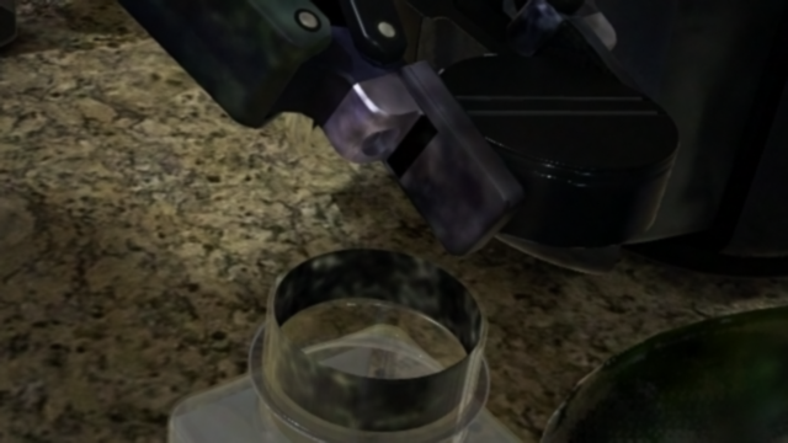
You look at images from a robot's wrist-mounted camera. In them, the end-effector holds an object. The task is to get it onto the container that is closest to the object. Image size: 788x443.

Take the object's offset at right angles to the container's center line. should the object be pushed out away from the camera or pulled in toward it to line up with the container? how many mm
pulled in toward the camera, 21.6 mm
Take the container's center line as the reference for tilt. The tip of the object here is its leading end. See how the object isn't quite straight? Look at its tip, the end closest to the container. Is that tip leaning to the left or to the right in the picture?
Left
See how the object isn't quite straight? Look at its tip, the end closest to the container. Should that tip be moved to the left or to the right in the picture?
Right
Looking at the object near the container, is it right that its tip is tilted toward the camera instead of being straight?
Yes
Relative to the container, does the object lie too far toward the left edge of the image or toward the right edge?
It lies too far toward the right edge.
